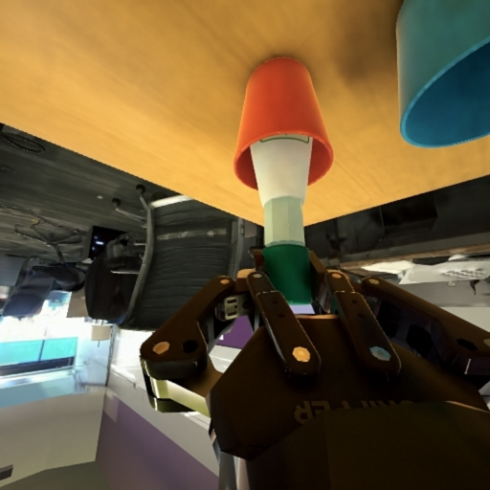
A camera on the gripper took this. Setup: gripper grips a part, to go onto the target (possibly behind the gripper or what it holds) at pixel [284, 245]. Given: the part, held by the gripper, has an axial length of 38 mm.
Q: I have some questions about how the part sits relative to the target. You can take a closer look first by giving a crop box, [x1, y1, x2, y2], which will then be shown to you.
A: [240, 200, 340, 300]
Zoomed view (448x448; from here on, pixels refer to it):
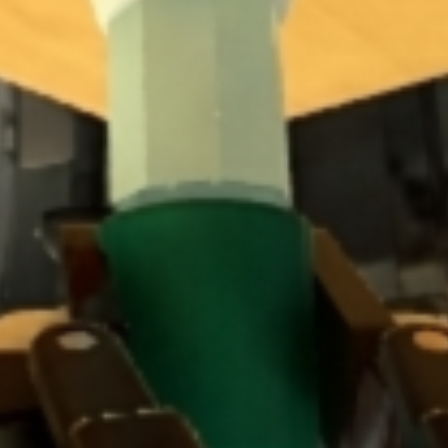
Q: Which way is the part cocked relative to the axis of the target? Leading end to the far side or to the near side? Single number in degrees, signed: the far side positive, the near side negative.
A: 1.1
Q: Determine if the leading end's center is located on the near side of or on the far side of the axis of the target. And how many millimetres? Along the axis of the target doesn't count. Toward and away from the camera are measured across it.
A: Can't tell exactly from this view: probably between 8.0 mm to the near side and 3.0 mm to the far side. I'd look again from closer, or from another side.
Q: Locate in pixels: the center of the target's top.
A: (201, 206)
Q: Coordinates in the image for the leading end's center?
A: (202, 226)
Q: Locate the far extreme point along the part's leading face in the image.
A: (203, 251)
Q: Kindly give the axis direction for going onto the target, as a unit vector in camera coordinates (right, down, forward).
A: [0.00, -0.96, 0.28]
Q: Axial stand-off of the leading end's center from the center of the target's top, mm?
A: 2.8 mm
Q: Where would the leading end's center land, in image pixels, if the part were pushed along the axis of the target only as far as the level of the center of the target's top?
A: (201, 209)
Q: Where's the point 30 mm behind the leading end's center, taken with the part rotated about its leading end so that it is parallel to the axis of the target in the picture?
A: (211, 414)
